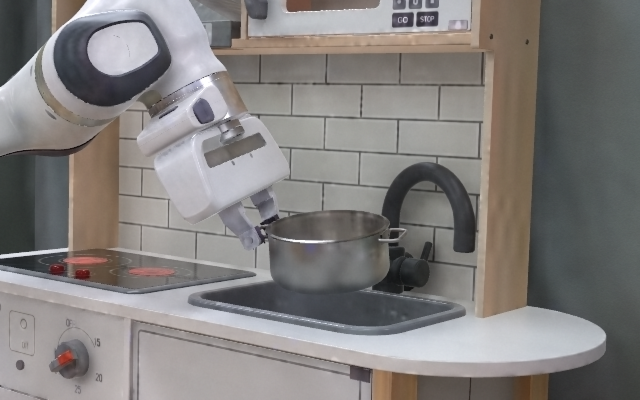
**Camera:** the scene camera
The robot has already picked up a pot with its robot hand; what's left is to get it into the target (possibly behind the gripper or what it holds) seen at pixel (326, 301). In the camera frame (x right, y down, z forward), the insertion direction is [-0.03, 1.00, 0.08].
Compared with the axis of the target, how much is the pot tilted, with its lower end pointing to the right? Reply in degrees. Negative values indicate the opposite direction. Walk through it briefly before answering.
Lower end at (330, 279)
50 mm back along its center line: (327, 230)
If it were straight, that would be at (332, 228)
The difference has a component of 4.7 px to the left
At about 1.02 px/mm, that's 4.7 / 1.02 = 4.6 mm
Its back end leans asin(4.6 / 50) = 5° that way, so its lower end points to the right
So: 5
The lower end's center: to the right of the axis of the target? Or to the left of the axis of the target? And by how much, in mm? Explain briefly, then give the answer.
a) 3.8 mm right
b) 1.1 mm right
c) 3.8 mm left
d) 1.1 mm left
Lower end at (330, 279), target at (326, 301)
Gap along the axis ≈ 22.9 mm
Pushed straight in, it lands at (329, 302)
Its miss has a component of 3.8 px to the right
Scale that way ≈ 1.01 px/mm
Offset = 3.8 / 1.01 = 3.8 mm
So: a
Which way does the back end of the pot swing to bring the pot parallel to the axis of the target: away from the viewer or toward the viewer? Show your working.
If it were straight, the pot would be seen about 81° from end-on
It's seen about 72° from end-on
Its back end leans 81 - 72 = 9° toward the viewer, so its lower end points away from the viewer
So: Away
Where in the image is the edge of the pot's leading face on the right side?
(383, 276)
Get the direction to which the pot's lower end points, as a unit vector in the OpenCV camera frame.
[0.06, 0.97, 0.23]
